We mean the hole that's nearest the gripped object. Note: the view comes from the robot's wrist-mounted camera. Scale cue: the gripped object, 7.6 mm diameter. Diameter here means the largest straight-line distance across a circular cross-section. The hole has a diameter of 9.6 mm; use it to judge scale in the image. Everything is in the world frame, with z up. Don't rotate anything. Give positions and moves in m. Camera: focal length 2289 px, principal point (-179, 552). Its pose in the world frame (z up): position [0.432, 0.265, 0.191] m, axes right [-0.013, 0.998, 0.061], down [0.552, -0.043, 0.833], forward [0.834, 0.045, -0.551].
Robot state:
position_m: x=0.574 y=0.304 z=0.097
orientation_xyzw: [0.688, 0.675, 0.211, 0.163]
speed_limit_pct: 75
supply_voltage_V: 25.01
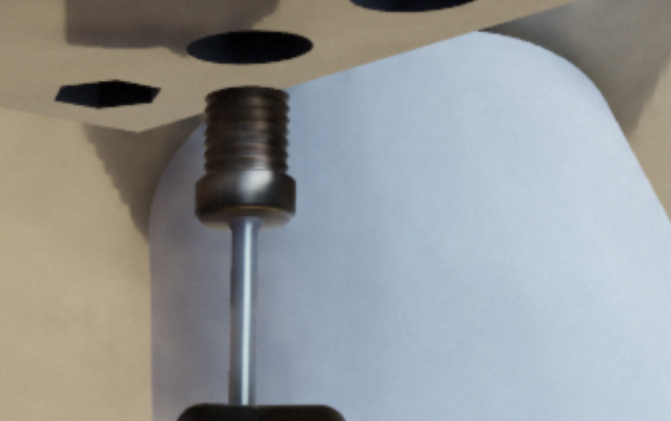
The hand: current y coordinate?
0.304

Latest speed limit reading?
75%

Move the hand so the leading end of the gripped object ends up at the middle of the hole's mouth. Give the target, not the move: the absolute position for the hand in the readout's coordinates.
x=0.572 y=0.304 z=0.094
